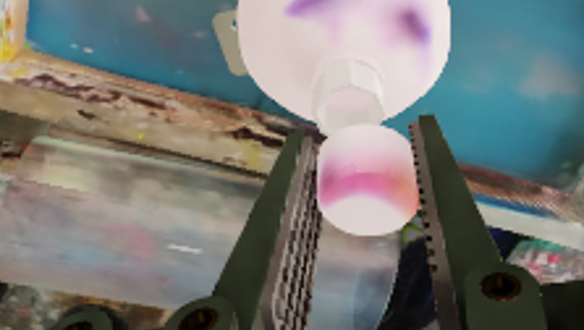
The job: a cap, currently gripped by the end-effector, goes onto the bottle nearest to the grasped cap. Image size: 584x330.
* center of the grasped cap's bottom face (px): (366, 159)
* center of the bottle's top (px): (348, 114)
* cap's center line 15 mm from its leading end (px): (368, 202)
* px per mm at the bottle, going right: 3.3
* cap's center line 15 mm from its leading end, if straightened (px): (369, 201)
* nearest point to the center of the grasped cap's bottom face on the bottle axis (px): (349, 147)
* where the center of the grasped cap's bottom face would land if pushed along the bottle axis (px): (363, 125)
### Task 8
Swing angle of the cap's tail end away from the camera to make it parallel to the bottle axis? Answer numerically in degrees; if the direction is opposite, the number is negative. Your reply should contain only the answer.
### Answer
-1.6
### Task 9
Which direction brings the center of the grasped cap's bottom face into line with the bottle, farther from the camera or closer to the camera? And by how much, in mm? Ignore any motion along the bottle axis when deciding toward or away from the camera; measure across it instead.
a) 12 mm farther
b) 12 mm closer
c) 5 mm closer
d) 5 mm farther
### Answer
c
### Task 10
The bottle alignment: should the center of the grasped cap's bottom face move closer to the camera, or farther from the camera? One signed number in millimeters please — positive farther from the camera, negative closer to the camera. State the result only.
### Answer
-5
